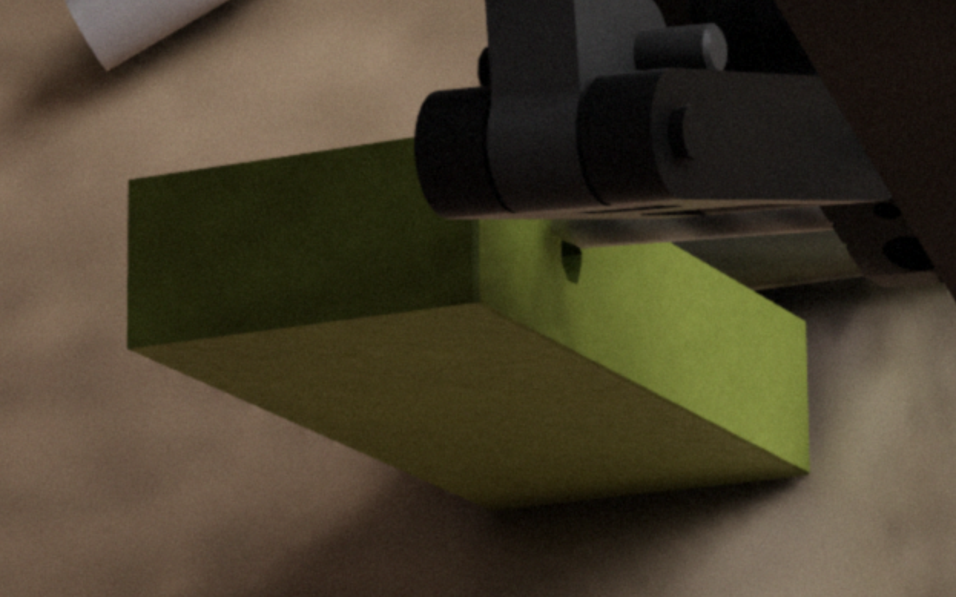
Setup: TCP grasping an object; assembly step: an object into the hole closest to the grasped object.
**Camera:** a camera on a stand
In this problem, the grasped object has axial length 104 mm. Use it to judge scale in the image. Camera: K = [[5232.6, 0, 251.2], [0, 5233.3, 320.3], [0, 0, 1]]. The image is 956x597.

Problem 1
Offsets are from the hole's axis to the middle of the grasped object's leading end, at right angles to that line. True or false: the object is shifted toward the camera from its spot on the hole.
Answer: True
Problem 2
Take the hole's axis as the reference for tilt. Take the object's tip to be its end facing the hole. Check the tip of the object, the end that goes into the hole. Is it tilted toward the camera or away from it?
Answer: Away from it
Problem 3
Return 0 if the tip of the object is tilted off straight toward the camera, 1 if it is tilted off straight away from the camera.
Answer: 1
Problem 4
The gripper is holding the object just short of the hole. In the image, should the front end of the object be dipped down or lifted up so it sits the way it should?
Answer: down
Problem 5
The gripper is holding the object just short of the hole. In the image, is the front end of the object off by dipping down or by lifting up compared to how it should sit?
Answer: up
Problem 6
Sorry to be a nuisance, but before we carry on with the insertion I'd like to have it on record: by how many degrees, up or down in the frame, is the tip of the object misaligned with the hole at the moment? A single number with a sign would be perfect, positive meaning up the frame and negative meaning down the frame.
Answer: +3°
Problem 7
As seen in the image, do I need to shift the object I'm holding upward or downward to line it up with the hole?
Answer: downward
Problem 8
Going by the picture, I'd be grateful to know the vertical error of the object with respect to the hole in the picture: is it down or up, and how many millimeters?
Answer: Up, 3.7 mm
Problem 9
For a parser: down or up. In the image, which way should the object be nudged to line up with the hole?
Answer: down
